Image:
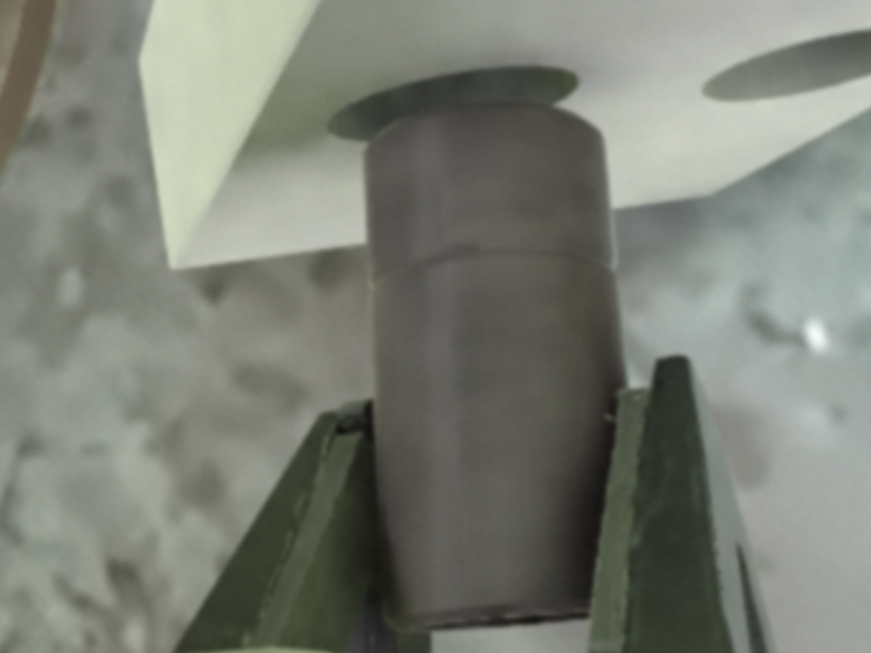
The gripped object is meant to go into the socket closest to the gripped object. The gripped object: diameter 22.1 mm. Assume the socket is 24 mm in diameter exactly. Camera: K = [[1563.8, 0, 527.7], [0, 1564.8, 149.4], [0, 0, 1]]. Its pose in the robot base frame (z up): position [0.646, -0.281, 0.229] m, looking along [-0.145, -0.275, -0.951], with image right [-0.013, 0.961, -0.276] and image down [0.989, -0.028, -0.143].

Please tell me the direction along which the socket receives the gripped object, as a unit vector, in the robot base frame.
[-0.98, -0.21, 0.00]
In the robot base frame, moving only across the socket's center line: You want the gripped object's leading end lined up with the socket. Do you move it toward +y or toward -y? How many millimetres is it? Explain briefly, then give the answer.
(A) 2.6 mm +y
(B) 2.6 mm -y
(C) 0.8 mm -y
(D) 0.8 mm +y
Move to the right ≈ -2.1 mm, along [-0.20, 0.94, -0.28]
Move further from the camera ≈ 2.3 mm, along [0.06, -0.27, -0.96]
y: -2.1 × 0.94 + 2.3 × -0.27 = -2.6 mm
Final answer: B
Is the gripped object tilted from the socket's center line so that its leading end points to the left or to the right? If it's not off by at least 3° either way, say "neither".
right
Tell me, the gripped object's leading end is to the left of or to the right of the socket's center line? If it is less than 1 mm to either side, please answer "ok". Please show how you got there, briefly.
Leading end at [483, 141], socket at [454, 106]
Gap along the axis ≈ 4.3 mm
Pushed straight in, it lands at [474, 96]
Its miss has a component of 22.2 px to the right
Scale that way ≈ 10.74 px/mm
Offset = 22.2 / 10.74 = 2.1 mm
Final answer: right
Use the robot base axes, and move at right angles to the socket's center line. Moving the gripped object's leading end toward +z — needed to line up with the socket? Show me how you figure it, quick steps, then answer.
Move to the right ≈ -2.1 mm, along [-0.20, 0.94, -0.28]
Move further from the camera ≈ 2.3 mm, along [0.06, -0.27, -0.96]
z: -2.1 × -0.28 + 2.3 × -0.96 = -1.6 mm
Final answer: no
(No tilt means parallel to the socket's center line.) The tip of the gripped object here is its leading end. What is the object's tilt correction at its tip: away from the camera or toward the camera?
The tip needs 8° toward the camera.
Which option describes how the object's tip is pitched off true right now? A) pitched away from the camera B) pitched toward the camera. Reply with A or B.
A
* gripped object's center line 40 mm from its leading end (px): [515, 591]
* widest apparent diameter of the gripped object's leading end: 242 px
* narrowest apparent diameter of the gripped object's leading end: 81 px
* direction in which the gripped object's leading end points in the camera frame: [-0.08, -0.94, 0.33]
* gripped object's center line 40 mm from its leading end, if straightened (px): [569, 583]
